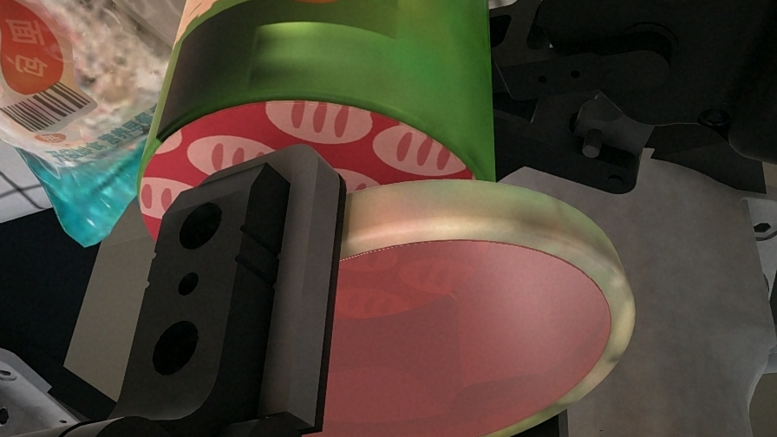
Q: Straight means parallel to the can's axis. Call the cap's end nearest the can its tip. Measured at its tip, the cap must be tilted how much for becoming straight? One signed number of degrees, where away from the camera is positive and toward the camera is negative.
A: -3°
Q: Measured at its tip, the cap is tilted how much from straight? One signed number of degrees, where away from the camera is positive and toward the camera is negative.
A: +3°
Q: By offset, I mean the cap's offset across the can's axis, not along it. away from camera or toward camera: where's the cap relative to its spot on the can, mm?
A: toward camera, 8.1 mm
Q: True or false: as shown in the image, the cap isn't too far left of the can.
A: True
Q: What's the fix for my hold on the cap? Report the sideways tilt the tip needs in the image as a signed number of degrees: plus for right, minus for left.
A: 10°
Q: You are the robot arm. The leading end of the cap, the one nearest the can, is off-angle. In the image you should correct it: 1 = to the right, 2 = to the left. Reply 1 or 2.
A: 1
